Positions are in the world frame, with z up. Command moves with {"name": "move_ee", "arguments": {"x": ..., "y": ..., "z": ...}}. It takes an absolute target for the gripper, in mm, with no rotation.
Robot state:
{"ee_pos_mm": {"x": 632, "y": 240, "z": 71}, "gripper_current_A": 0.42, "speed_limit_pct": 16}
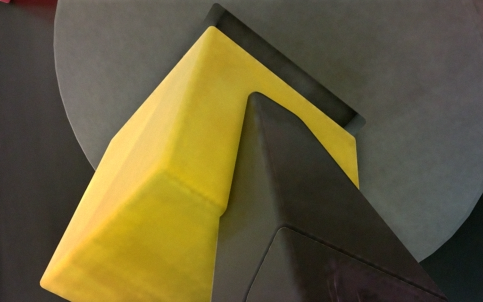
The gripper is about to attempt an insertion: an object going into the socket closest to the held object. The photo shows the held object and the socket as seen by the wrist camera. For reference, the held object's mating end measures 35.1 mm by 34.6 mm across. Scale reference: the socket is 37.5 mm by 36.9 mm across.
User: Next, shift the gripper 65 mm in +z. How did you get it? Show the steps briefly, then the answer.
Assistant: Now at {"x": 632, "y": 240, "z": 71}
Move by {"x": 0, "y": 0, "z": 65}
x: 632 + 0 = 632
y: 240 + 0 = 240
z: 71 + 65 = 136
Final answer: {"name": "move_ee", "arguments": {"x": 632, "y": 240, "z": 136}}
